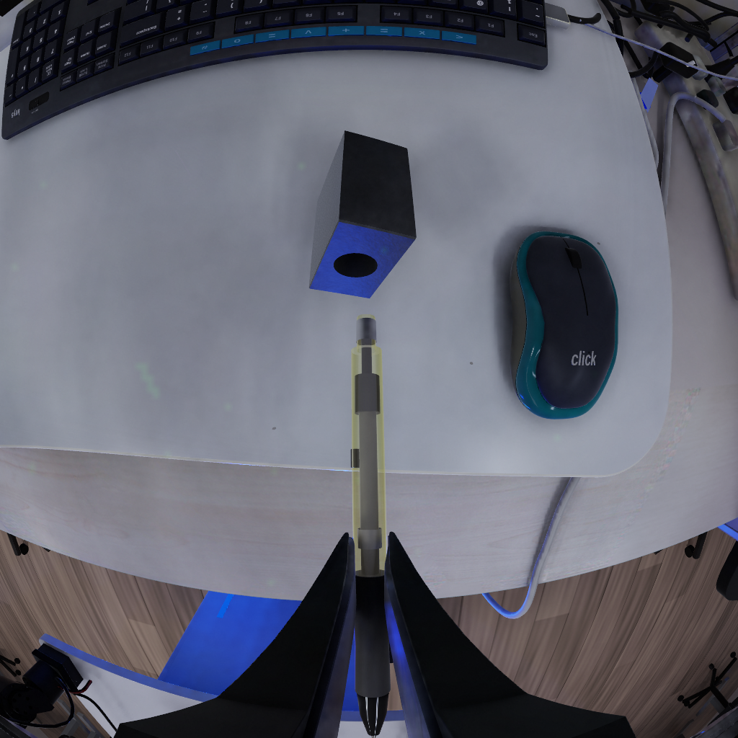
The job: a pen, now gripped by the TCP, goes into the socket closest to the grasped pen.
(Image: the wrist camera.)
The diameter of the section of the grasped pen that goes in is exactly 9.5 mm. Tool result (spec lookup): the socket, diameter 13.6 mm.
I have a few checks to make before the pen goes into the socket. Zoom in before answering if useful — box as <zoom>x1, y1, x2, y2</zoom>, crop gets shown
<zoom>300, 240, 490, 430</zoom>
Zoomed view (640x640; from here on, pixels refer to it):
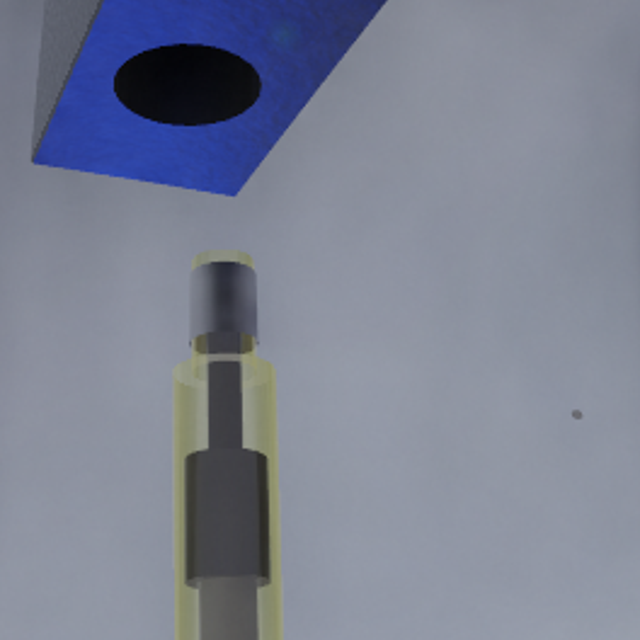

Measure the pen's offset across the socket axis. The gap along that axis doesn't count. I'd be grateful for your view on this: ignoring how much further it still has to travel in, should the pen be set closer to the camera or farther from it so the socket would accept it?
closer

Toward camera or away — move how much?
11 mm toward the camera.

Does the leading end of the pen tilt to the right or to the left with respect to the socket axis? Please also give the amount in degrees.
Left, 1°

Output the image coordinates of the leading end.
[222, 262]

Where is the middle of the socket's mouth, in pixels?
[187, 86]

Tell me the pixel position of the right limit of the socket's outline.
[261, 87]

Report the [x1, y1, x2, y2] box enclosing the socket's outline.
[113, 43, 261, 126]

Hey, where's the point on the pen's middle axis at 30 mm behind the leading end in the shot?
[227, 571]

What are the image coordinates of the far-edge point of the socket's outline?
[187, 126]

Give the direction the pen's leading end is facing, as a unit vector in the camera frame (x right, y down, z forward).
[-0.02, -0.95, 0.31]

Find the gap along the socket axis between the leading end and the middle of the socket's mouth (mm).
13 mm

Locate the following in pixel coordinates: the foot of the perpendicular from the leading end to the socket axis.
[185, 205]

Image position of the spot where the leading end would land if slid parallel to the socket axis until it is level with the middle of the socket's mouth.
[222, 150]

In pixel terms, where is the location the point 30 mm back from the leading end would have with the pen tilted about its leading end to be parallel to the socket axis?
[222, 571]
